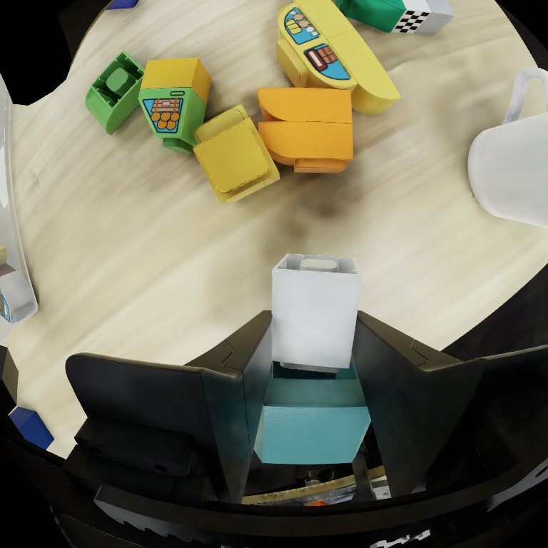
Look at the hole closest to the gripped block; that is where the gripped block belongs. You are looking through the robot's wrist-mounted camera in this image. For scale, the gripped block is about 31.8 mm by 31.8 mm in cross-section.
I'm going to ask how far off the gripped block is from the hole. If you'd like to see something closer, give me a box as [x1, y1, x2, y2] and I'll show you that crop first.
[230, 240, 420, 430]
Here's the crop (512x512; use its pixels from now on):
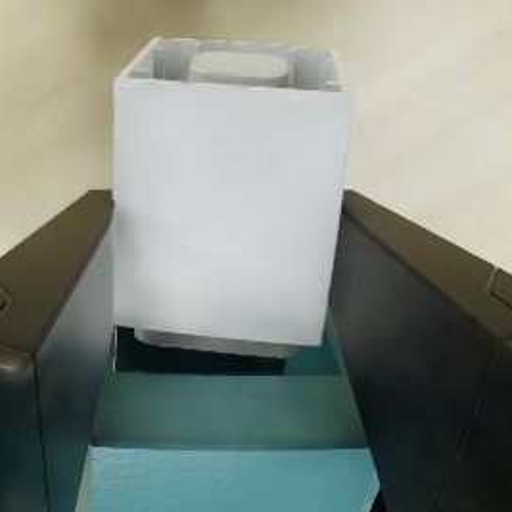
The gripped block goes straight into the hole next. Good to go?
Not yet. Roll the gripped block 11° anticlockwise, as seen from its back end. Then push it straight in.
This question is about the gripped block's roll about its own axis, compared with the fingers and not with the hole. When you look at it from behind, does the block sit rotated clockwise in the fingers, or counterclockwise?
clockwise
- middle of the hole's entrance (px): (220, 314)
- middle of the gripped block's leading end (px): (222, 310)
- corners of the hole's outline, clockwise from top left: (120, 261), (301, 267), (342, 375), (113, 371)
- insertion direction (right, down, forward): [-0.04, 0.96, 0.27]
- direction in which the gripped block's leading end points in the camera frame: [-0.02, 0.97, 0.26]
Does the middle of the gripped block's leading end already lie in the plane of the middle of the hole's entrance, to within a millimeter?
yes
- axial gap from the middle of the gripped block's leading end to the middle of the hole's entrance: 1.0 mm
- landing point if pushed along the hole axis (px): (221, 315)
